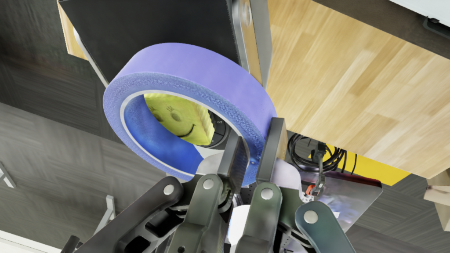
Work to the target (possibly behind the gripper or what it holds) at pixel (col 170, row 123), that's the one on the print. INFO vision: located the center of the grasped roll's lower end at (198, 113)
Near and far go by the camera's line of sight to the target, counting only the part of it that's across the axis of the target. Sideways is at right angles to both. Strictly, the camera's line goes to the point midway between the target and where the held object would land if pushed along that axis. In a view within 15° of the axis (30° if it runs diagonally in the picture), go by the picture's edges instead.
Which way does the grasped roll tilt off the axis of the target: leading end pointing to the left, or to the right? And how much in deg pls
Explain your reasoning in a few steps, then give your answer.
Leading end at (198, 113)
20 mm back along its center line: (186, 136)
If it were straight, that would be at (189, 135)
The difference has a component of 1.9 px to the left
At about 1.68 px/mm, that's 1.9 / 1.68 = 1.1 mm
Its tail end leans asin(1.1 / 20) = 3° that way, so its leading end points to the right
Answer: 3 degrees right
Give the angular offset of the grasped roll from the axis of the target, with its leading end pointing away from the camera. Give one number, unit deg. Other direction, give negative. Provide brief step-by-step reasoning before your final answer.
If it were straight, the grasped roll would be seen about 47° from end-on
It's seen about 53° from end-on
Its tail end leans 53 - 47 = 6° further from the camera, so its leading end points nearer to the camera
Answer: -6
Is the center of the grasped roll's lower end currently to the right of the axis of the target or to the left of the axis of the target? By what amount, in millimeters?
14.2 mm right
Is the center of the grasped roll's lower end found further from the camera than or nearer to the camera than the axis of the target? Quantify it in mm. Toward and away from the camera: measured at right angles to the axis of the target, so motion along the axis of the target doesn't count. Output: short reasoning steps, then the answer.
Leading end at (198, 113), target at (170, 123)
Gap along the axis ≈ 8.5 mm
Pushed straight on, it lands at (202, 104)
Its miss has a component of 29.9 px nearer to the camera
Scale that way ≈ 0.94 px/mm
Offset = 29.9 / 0.94 = 31.8 mm
Answer: 31.8 mm nearer
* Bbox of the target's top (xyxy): [126, 95, 211, 146]
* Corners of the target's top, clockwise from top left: (126, 98), (192, 95), (211, 146), (154, 144)
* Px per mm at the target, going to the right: 1.4
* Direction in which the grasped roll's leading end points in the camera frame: [0.30, -0.74, 0.60]
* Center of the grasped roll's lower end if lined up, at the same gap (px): (166, 131)
